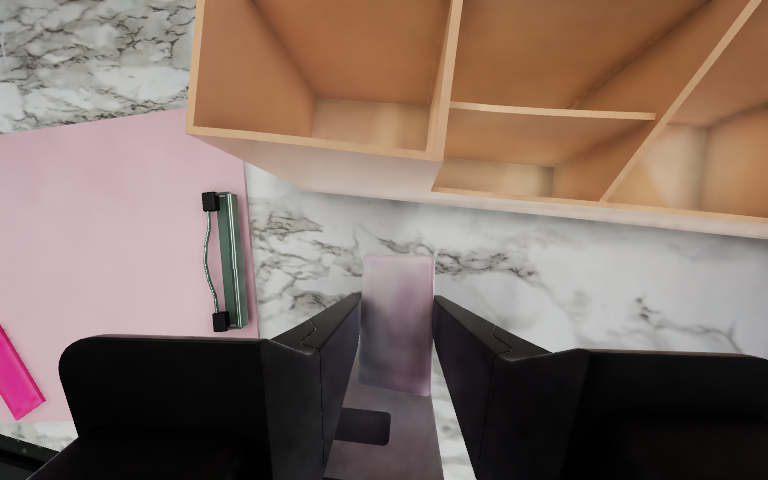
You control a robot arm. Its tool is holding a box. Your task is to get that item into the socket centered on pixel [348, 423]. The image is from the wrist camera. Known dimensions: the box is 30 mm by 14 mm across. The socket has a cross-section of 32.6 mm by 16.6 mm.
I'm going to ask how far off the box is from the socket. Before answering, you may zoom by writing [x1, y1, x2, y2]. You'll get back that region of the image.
[240, 210, 510, 480]
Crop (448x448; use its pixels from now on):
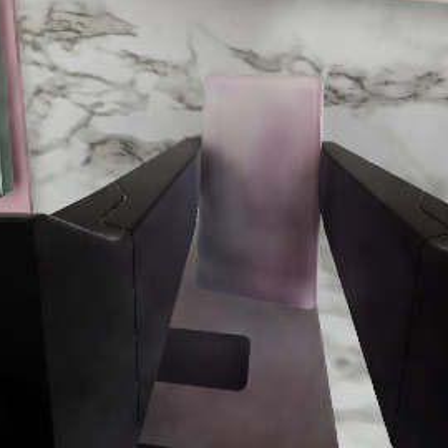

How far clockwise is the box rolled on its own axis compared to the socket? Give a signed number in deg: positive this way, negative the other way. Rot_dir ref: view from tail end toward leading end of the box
+9.6

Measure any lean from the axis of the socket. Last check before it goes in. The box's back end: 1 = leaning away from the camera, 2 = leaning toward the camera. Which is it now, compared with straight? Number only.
1

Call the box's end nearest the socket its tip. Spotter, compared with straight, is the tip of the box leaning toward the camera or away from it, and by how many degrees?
Toward the camera, 5.6°

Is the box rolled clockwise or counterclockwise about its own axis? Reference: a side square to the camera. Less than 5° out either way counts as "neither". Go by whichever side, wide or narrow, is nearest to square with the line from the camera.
clockwise

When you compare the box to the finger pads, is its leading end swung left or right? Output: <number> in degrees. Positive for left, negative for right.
+0.5

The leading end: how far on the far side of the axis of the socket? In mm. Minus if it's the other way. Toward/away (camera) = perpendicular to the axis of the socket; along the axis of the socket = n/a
+7.5

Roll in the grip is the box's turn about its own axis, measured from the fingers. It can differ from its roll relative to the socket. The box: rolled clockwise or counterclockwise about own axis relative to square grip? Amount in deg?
clockwise, 14.7°
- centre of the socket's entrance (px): (179, 353)
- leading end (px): (257, 288)
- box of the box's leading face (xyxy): [192, 267, 319, 313]
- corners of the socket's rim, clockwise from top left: (125, 322), (251, 336), (246, 392), (97, 374)
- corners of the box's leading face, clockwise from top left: (210, 267), (319, 285), (315, 313), (192, 291)
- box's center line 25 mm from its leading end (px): (261, 187)
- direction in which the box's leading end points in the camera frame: [-0.04, 1.00, -0.08]
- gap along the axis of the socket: 11.5 mm
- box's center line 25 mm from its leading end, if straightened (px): (262, 190)
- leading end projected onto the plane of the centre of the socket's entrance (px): (255, 333)
